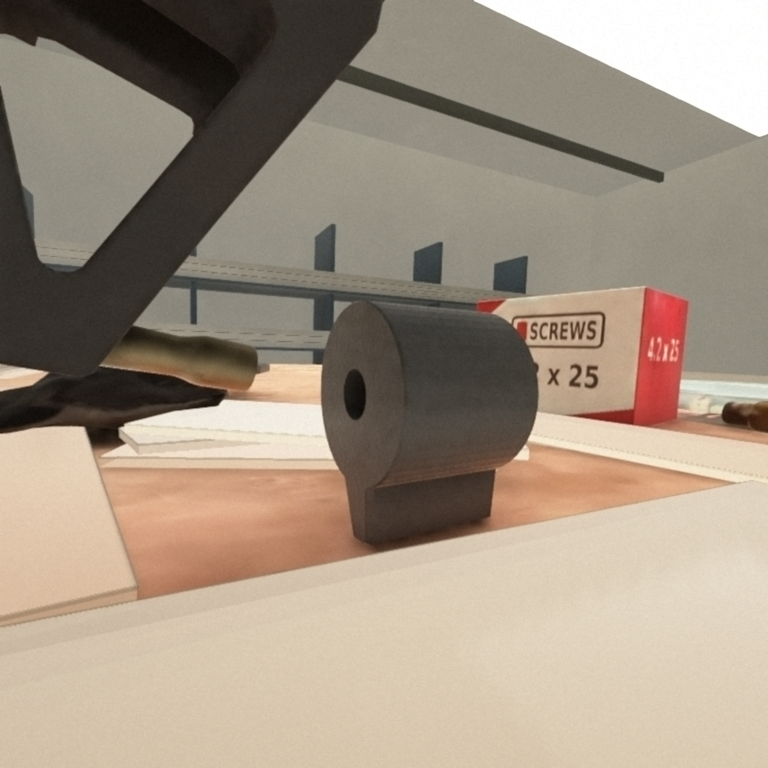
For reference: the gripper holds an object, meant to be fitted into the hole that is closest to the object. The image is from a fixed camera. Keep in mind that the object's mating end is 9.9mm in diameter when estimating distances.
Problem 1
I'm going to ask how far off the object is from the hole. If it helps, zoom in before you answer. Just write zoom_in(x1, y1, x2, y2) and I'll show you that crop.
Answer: zoom_in(90, 200, 410, 520)
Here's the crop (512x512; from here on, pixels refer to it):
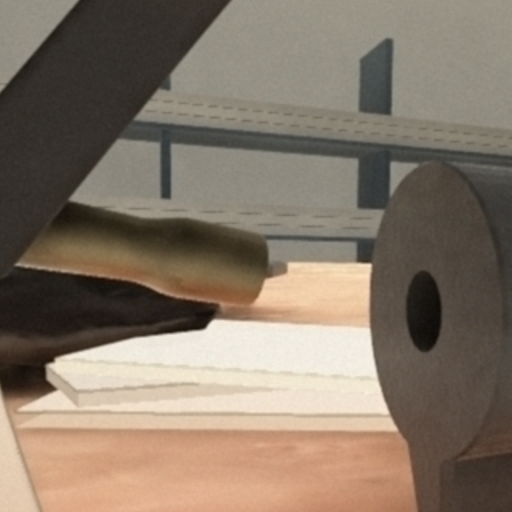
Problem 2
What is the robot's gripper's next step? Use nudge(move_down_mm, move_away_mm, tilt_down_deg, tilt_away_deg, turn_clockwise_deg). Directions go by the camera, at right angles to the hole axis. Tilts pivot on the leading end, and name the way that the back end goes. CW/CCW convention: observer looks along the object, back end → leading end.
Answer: nudge(6.1, -1.2, 10, 8, 0)
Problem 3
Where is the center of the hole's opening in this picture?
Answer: [423, 311]
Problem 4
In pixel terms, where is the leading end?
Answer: [255, 270]
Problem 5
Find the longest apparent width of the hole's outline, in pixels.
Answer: 83 px
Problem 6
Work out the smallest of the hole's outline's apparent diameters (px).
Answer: 36 px
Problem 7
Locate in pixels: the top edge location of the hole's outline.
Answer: [422, 270]
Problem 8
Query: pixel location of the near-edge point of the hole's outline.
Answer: [442, 312]
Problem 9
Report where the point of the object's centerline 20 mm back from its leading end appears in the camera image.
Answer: [86, 239]
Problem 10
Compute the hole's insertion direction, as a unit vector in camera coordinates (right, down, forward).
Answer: [0.86, -0.01, 0.50]
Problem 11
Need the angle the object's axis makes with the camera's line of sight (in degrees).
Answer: 70°
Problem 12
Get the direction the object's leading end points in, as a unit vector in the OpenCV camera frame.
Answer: [0.77, 0.15, 0.62]
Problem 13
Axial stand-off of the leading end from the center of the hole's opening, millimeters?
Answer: 24.0 mm
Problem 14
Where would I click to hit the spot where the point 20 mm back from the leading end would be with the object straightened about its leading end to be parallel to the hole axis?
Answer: [81, 269]
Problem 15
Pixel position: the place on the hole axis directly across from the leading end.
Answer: [258, 316]
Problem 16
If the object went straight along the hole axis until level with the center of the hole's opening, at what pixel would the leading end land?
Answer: [418, 271]
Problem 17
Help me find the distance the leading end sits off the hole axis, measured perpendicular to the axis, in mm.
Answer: 6.2 mm
